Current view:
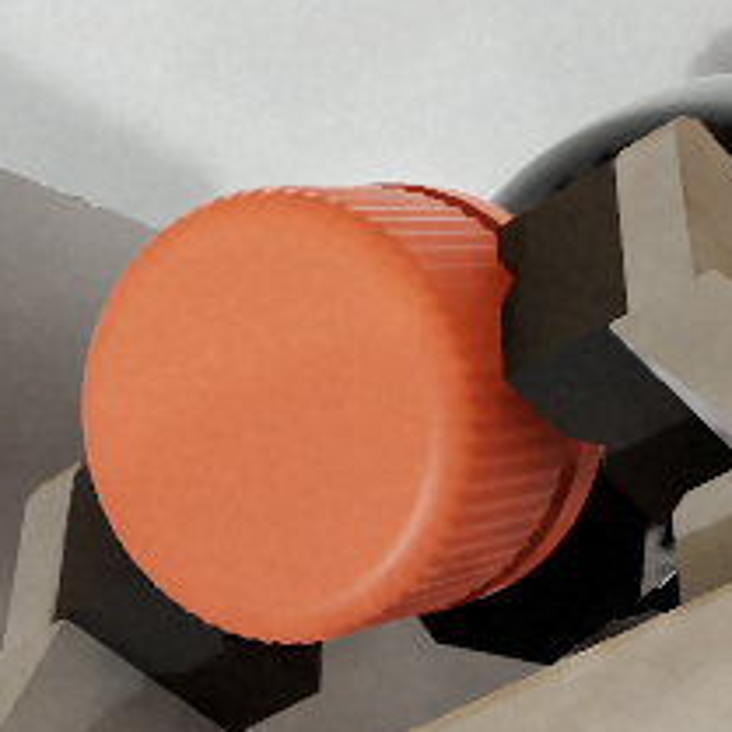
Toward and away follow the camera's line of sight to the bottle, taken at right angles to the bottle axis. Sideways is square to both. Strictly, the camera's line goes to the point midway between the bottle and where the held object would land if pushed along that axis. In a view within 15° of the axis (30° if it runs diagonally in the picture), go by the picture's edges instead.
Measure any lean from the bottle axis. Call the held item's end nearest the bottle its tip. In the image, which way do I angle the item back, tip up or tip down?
Tip up
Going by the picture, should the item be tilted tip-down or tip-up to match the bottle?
tip-up
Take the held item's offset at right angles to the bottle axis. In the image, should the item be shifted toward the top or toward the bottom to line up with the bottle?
Toward the bottom
